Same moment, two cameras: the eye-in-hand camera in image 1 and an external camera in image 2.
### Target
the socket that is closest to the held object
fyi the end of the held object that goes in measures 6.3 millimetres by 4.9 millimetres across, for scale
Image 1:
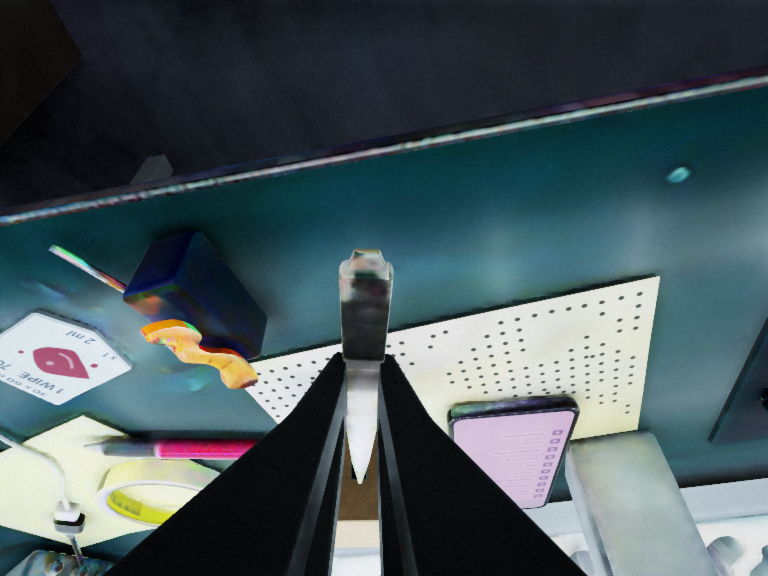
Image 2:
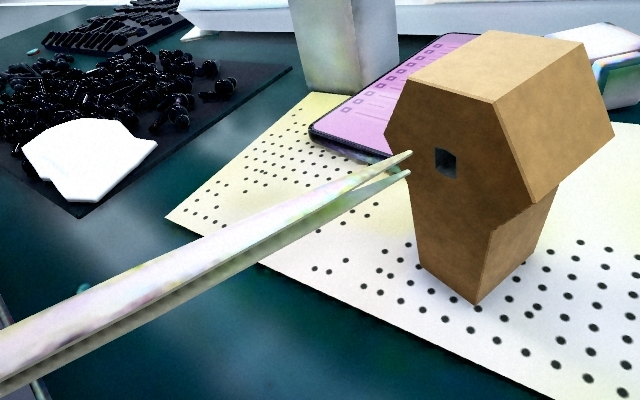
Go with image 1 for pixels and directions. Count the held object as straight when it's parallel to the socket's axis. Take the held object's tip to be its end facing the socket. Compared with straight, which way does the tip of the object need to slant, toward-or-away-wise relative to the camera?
Toward the camera
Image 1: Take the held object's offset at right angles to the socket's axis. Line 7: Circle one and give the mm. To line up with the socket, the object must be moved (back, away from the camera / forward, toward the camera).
Back, away from the camera, 7.6 mm
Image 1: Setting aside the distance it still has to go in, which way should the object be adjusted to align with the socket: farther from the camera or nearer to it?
Farther
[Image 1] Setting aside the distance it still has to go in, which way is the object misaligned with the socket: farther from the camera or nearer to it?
Nearer
